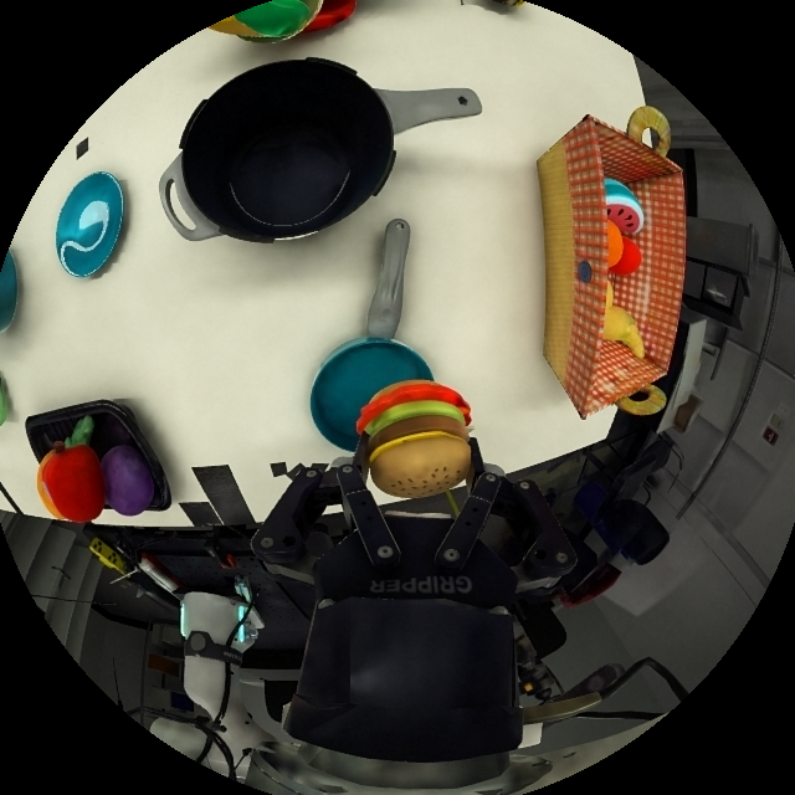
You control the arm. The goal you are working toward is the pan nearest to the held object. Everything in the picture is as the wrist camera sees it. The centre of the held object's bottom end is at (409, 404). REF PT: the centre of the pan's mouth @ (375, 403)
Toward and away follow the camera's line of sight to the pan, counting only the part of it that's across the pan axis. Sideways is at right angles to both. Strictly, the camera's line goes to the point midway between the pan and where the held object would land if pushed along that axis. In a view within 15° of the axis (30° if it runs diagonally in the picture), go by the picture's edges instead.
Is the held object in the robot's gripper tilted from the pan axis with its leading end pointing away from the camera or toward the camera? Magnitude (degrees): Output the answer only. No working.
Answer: Toward, 21°

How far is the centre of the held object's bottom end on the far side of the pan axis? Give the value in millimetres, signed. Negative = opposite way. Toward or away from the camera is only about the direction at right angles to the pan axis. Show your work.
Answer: Leading end at (409, 404), pan at (375, 403)
Gap along the axis ≈ 47.2 mm
Pushed straight in, it lands at (393, 377)
Its miss has a component of 15.6 px toward the camera
Scale that way ≈ 0.99 px/mm
Offset = 15.6 / 0.99 = 15.8 mm
=> -15.8

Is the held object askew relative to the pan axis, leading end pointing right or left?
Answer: Right

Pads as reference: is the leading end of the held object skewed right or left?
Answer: Left

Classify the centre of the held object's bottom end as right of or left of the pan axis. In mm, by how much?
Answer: Right, 23.8 mm

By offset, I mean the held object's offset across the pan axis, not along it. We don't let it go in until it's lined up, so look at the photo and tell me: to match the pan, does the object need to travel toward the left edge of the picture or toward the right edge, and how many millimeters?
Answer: Toward the left edge, 23.8 mm
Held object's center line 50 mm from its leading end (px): (421, 469)
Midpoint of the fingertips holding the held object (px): (419, 441)
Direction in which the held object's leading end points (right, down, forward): [-0.14, -0.80, 0.59]
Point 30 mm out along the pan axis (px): (382, 421)
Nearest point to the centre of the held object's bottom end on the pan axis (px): (387, 434)
